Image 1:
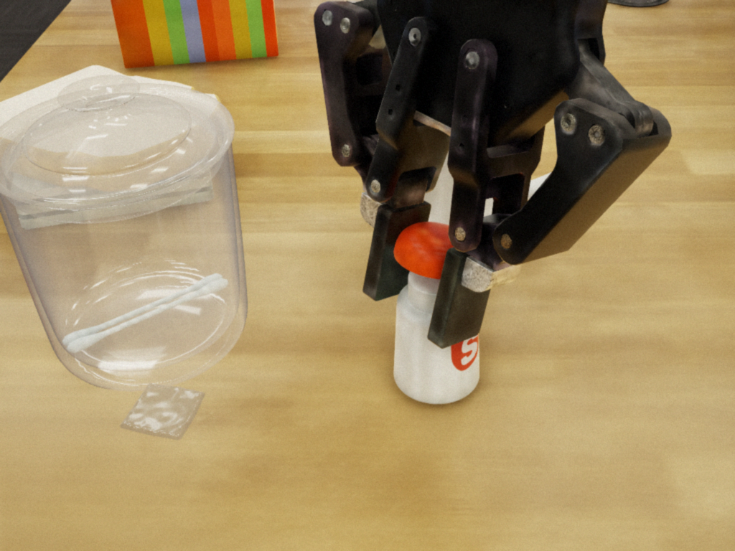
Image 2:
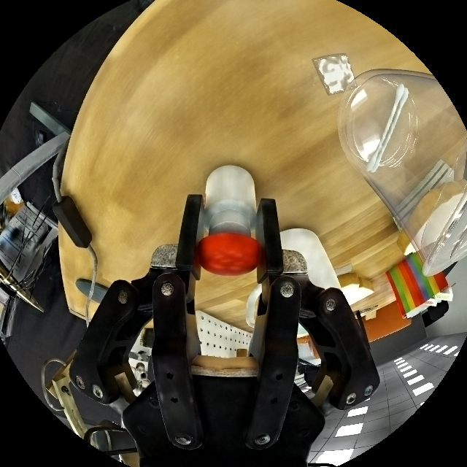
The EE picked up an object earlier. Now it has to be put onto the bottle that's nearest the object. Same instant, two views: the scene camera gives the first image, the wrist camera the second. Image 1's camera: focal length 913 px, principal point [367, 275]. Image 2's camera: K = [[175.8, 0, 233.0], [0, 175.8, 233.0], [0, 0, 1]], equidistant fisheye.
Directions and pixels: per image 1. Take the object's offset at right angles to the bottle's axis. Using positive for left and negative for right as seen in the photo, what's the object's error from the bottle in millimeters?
+1.6 mm

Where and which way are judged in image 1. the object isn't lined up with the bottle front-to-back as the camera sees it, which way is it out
forward, toward the camera

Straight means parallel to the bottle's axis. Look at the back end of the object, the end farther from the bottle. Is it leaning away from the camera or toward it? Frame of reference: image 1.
Away

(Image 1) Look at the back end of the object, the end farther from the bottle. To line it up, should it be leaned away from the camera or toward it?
Toward it

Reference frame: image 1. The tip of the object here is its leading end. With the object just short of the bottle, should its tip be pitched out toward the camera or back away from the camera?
Back away from the camera

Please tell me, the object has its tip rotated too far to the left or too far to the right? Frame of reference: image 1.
Too far to the left.
